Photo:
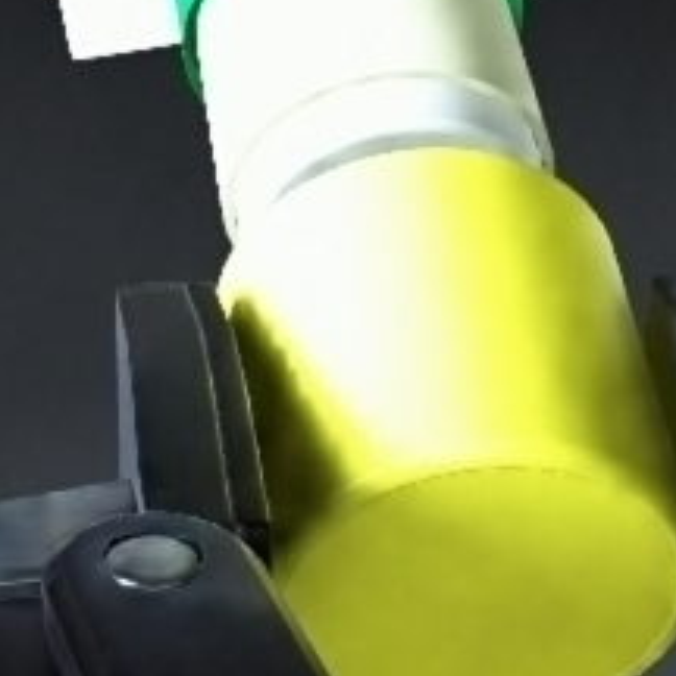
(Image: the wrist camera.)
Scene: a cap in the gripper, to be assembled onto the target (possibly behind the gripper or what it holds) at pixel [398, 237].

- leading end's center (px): [414, 299]
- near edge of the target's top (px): [373, 129]
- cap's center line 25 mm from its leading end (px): [469, 558]
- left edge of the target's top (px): [245, 271]
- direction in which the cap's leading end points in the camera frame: [-0.04, -0.63, 0.77]
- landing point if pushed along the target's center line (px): [394, 212]

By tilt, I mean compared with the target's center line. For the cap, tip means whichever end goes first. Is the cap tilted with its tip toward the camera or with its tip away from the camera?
It's tilted 4° with its tip away from the camera.

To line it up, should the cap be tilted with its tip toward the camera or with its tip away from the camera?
Tilt it 4° with its tip toward the camera.

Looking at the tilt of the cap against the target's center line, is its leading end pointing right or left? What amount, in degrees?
right, 1°

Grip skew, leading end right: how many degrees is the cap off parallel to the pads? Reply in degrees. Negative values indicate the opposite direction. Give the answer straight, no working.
+1

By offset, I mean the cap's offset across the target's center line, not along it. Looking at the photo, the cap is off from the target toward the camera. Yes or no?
Yes

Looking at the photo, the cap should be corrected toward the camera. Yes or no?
No
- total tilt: 4°
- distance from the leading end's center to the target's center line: 3.0 mm
